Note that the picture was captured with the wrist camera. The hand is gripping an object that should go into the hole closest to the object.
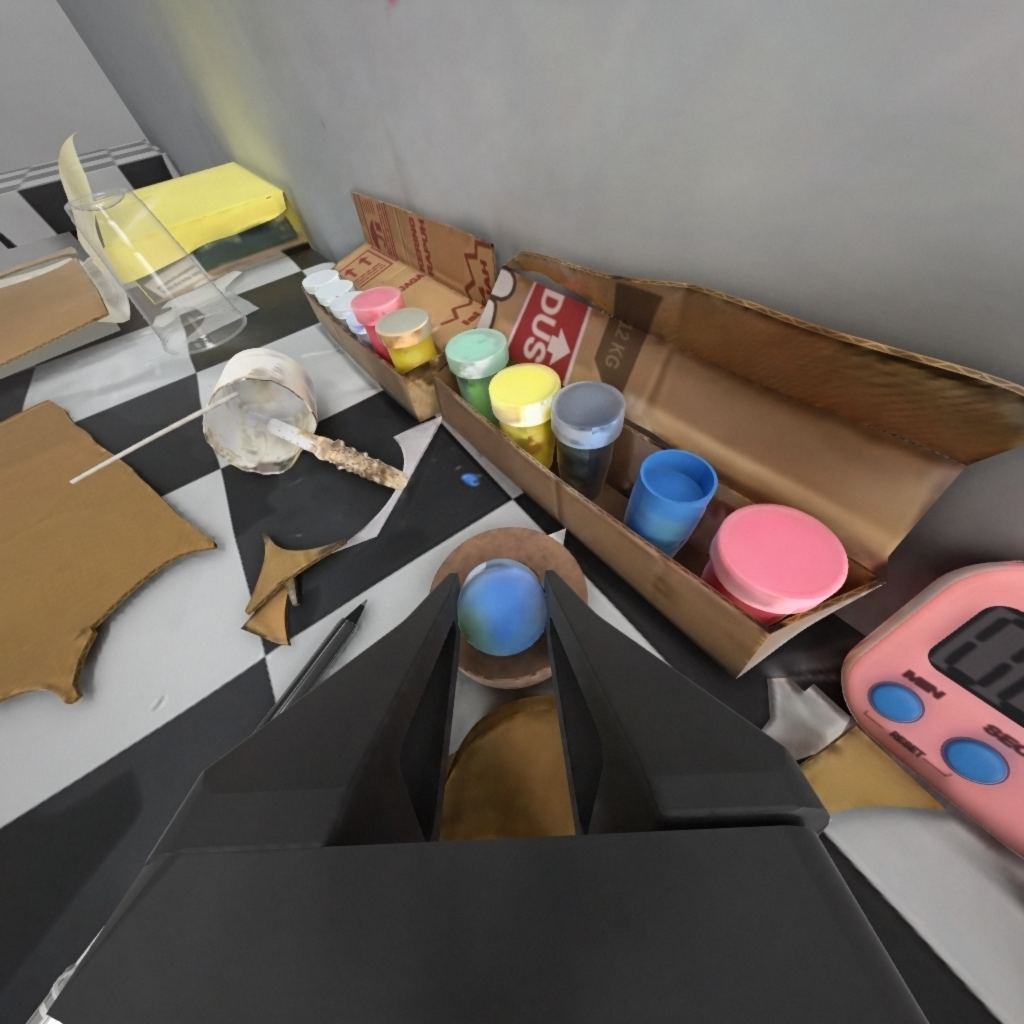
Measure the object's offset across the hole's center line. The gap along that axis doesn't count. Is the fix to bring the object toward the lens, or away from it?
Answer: Away from the lens, 8 mm.
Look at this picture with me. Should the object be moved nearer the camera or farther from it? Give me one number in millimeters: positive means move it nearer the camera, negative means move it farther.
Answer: -8 mm
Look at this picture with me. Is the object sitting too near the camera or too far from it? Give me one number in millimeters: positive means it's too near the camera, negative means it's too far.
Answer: +8 mm
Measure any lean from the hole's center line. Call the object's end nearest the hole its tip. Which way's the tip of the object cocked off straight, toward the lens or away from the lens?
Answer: Away
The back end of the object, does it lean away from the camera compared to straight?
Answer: No
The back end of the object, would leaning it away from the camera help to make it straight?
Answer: Yes
